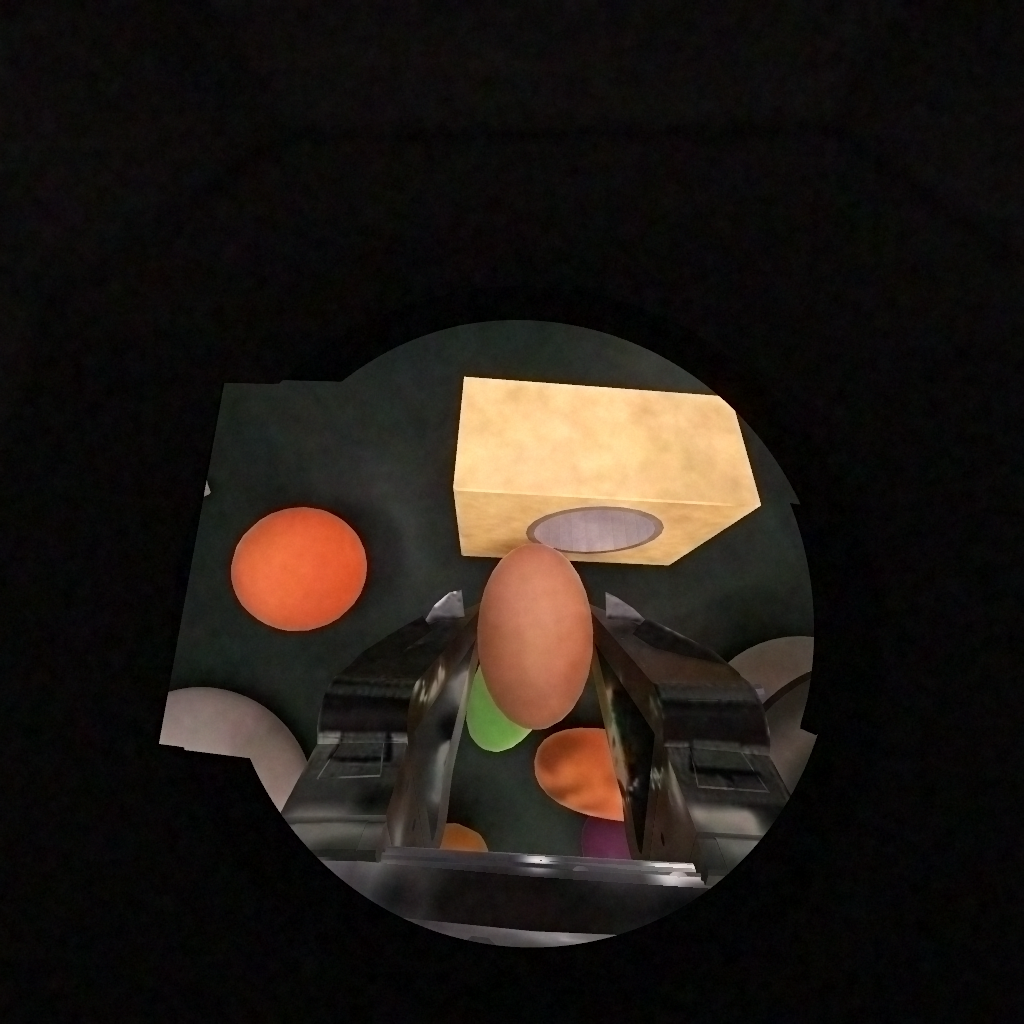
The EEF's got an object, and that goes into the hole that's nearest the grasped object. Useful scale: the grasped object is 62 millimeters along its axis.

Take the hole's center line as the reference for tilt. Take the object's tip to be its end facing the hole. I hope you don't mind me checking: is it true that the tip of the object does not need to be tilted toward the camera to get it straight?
Yes
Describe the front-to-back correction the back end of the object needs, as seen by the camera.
Leaning toward the camera
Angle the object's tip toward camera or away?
away
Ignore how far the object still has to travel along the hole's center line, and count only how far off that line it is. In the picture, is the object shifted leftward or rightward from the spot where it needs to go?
It's shifted leftward.
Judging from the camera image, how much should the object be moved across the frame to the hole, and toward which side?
21.7 mm toward the right
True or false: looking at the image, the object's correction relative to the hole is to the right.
True
